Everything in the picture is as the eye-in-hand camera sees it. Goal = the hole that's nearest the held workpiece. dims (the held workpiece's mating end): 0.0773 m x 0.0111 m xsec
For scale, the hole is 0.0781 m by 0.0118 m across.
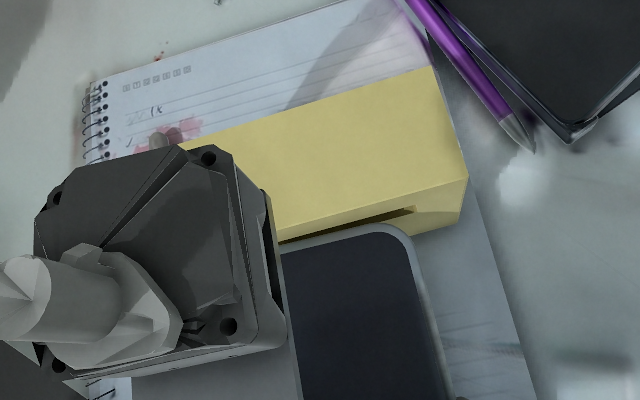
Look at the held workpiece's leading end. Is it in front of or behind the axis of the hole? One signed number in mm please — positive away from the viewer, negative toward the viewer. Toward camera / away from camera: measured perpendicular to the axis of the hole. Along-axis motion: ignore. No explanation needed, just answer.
-1
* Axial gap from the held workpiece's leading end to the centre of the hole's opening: 2 mm
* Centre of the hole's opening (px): [321, 233]
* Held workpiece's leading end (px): [311, 239]

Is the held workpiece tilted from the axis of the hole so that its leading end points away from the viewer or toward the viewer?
Toward

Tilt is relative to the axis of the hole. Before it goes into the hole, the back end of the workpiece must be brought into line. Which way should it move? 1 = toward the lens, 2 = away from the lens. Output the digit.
1
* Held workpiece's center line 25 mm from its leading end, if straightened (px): [325, 301]
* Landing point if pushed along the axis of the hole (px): [310, 235]
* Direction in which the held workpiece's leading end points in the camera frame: [-0.21, -0.94, 0.26]
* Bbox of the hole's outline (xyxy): [226, 204, 417, 260]
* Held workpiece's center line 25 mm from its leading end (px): [324, 302]
